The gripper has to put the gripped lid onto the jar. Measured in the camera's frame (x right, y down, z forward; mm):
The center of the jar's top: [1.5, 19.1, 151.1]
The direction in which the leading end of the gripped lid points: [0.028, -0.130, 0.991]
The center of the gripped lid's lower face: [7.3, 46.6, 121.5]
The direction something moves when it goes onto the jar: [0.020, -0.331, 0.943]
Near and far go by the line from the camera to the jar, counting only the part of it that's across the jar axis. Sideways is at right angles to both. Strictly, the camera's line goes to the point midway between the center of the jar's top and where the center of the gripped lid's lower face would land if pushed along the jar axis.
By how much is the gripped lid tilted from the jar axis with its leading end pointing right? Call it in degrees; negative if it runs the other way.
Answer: 0

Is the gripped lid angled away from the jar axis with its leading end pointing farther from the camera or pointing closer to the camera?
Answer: Farther

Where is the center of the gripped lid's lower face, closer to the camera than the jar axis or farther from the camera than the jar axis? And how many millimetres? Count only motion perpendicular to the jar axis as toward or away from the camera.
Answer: Farther, 16 mm

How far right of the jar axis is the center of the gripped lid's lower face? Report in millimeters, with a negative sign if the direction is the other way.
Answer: 6
